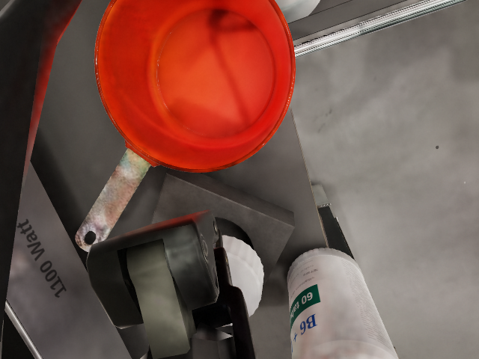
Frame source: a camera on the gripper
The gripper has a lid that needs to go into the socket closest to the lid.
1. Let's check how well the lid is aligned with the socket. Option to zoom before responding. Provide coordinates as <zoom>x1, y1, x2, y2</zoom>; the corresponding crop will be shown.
<zoom>130, 170, 310, 350</zoom>
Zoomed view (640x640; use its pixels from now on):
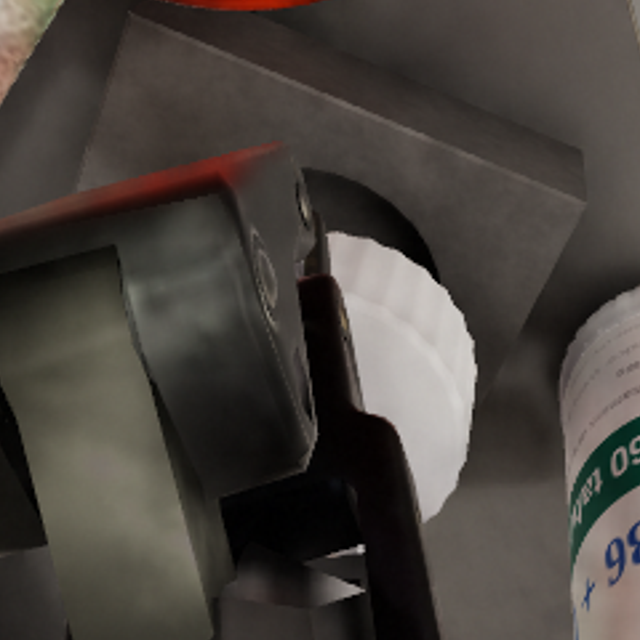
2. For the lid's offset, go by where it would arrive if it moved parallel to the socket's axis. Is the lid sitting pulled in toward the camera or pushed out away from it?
Pushed out away from the camera, 3.4 mm.
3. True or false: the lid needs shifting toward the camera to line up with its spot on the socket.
True
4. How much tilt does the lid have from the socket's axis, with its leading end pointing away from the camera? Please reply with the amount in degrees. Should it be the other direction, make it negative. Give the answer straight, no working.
3
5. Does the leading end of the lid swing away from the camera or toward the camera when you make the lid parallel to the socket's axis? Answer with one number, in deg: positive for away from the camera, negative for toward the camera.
-3
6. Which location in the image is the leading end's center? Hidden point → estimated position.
(331, 362)
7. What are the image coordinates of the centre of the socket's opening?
(302, 293)
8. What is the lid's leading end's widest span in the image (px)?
289 px
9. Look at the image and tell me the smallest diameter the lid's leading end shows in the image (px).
249 px
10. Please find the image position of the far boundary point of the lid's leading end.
(290, 476)
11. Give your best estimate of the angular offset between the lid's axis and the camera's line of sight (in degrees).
34 degrees
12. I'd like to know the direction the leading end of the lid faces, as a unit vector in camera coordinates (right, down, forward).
[0.12, -0.26, 0.96]
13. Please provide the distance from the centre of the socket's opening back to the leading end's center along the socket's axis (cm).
1.20 cm
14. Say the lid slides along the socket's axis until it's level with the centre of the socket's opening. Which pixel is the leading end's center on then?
(343, 324)
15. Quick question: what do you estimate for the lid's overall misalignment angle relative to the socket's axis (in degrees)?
3 degrees
